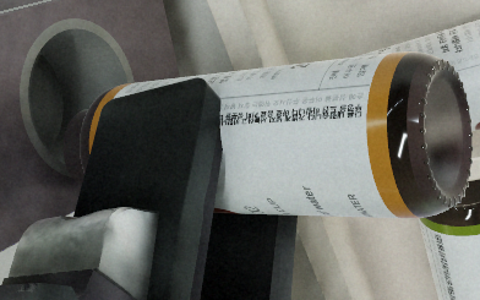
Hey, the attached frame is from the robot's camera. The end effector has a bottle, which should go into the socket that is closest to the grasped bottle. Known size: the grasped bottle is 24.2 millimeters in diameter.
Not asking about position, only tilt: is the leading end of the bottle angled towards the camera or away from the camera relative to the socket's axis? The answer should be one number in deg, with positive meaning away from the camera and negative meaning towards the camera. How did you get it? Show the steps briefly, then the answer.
Leading end at (92, 148)
50 mm back along its center line: (319, 138)
If it were straight, that would be at (316, 142)
The difference has a component of 3.9 px away from the camera
At about 3.16 px/mm, that's 3.9 / 3.16 = 1.2 mm
Its tail end leans asin(1.2 / 50) = 1° that way, so its leading end points towards the camera
Answer: -1
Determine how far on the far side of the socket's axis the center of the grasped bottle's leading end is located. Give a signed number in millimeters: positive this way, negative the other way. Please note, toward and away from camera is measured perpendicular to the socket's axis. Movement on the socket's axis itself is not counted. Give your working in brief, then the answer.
Leading end at (92, 148), socket at (82, 98)
Gap along the axis ≈ 2.4 mm
Pushed straight in, it lands at (83, 148)
Its miss has a component of 1.7 px towards the camera
Scale that way ≈ 3.56 px/mm
Offset = 1.7 / 3.56 = 0.5 mm
Answer: -0.5
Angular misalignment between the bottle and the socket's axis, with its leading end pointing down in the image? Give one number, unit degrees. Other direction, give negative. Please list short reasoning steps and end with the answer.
Leading end at (92, 148)
50 mm back along its center line: (319, 138)
If it were straight, that would be at (316, 142)
The difference has a component of 3.7 px up in the image
At about 6.37 px/mm, that's 3.7 / 6.37 = 0.6 mm
Its tail end leans asin(0.6 / 50) = 1° that way, so its leading end points down in the image
Answer: +1
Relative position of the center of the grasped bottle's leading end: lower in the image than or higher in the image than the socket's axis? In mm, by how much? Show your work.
Leading end at (92, 148), socket at (82, 98)
Gap along the axis ≈ 2.4 mm
Pushed straight in, it lands at (83, 148)
Its miss has a component of 50.5 px down in the image
Scale that way ≈ 4.93 px/mm
Offset = 50.5 / 4.93 = 10.2 mm
Answer: Lower, 10.2 mm
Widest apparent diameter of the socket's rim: 140 px
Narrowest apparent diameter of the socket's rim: 100 px
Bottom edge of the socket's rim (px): (86, 168)
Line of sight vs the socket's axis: 44°
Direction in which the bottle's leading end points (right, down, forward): [-0.75, 0.06, 0.65]
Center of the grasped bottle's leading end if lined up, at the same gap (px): (90, 97)
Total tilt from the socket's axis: 2°
